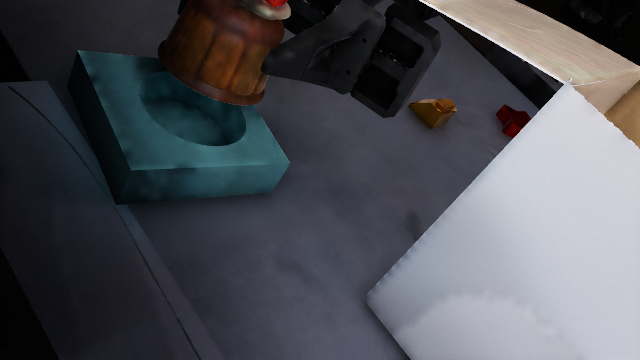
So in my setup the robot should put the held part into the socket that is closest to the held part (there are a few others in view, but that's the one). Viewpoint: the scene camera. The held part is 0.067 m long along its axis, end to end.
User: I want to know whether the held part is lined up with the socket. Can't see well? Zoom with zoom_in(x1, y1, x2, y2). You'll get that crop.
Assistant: zoom_in(60, 0, 310, 250)
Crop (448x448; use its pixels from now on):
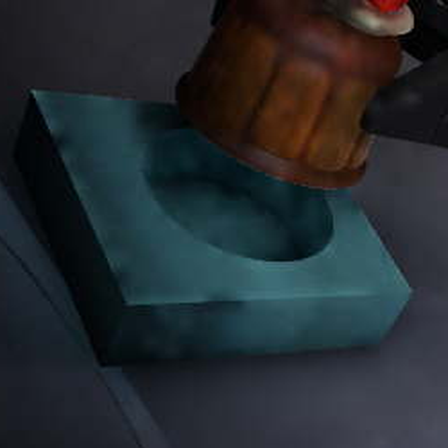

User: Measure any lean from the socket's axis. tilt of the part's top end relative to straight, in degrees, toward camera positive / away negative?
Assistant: -8.2°

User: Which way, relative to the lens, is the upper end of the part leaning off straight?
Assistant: Away from the lens

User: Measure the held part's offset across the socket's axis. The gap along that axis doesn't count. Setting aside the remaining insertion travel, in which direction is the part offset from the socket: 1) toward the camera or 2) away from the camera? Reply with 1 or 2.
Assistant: 2

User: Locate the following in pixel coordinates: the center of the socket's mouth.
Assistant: (241, 192)

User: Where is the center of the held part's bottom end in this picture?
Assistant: (270, 133)
